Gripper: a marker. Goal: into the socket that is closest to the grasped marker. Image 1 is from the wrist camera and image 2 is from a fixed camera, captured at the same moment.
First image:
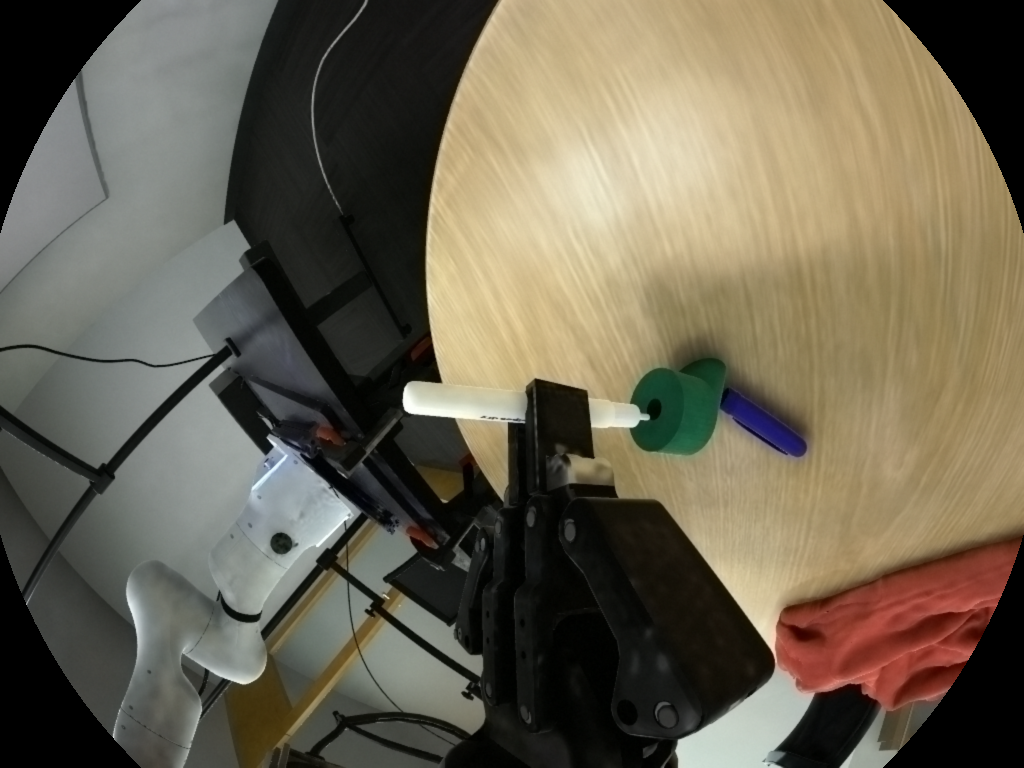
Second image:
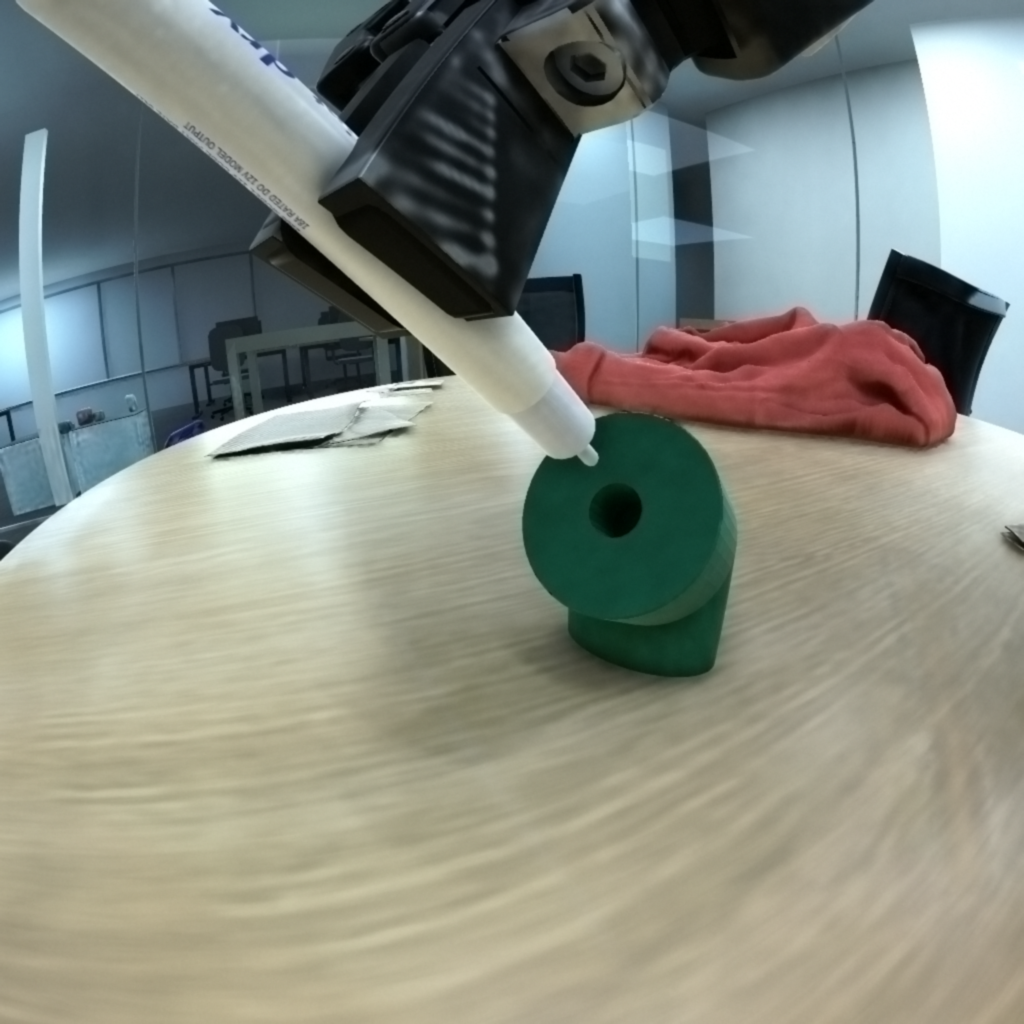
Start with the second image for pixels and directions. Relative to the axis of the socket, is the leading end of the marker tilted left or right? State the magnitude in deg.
Right, 1°
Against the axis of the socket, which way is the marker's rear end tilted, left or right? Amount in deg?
Left, 1°
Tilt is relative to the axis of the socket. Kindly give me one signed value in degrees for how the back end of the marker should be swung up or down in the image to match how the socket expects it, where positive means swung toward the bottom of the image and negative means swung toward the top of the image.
+8°
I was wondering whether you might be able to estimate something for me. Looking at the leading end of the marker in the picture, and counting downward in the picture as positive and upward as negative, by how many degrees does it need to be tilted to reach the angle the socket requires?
-8°
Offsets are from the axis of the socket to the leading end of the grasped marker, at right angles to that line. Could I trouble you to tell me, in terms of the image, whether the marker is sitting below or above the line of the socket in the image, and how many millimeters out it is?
Above, 7.0 mm
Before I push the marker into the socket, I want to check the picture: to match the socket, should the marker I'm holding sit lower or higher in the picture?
lower
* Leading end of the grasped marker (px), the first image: (649, 417)
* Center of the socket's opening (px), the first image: (654, 409)
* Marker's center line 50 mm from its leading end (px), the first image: (553, 409)
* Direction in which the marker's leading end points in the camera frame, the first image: [0.90, 0.10, 0.43]
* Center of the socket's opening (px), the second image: (614, 510)
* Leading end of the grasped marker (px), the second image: (593, 461)
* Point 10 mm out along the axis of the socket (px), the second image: (594, 494)
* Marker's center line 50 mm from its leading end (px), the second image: (401, 255)
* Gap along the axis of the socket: 7.1 mm
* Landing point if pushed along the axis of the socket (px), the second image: (608, 474)
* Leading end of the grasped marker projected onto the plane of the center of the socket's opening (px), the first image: (660, 419)
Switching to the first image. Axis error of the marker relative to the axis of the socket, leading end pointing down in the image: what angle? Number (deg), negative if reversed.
-4
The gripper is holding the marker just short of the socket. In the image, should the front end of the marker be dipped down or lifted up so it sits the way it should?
down
